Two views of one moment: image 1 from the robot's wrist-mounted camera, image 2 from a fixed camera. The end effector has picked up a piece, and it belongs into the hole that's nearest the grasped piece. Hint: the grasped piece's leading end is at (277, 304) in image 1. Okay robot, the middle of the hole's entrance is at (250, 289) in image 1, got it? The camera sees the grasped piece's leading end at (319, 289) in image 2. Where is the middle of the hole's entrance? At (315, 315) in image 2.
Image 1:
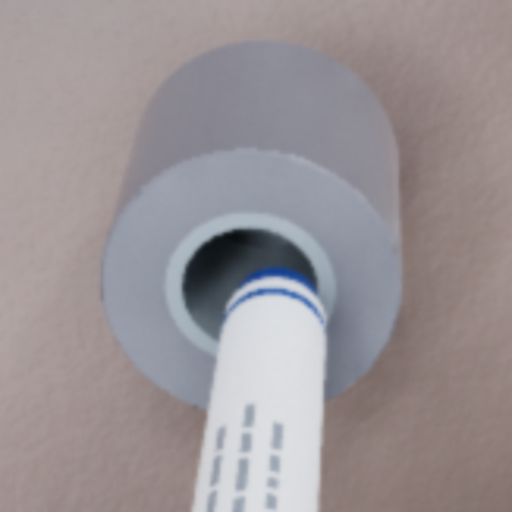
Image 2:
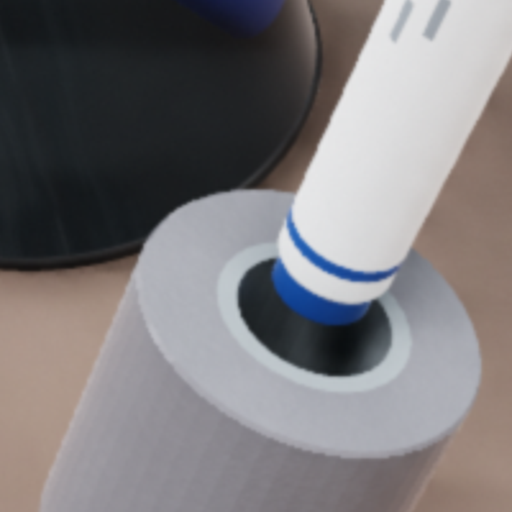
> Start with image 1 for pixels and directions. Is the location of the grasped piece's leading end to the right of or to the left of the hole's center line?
Right
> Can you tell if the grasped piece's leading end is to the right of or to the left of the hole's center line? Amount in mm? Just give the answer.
Right, 3.8 mm
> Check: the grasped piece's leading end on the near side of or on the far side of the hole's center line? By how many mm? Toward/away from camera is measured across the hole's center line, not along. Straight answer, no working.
Far side, 1.7 mm
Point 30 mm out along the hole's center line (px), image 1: (236, 405)
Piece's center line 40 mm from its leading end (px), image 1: (260, 463)
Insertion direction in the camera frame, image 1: [0.02, -0.45, 0.89]
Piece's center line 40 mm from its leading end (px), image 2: (452, 19)
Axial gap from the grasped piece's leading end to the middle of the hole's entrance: 0.2 mm
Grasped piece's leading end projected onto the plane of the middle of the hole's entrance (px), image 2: (319, 291)
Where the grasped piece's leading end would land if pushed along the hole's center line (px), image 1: (277, 303)
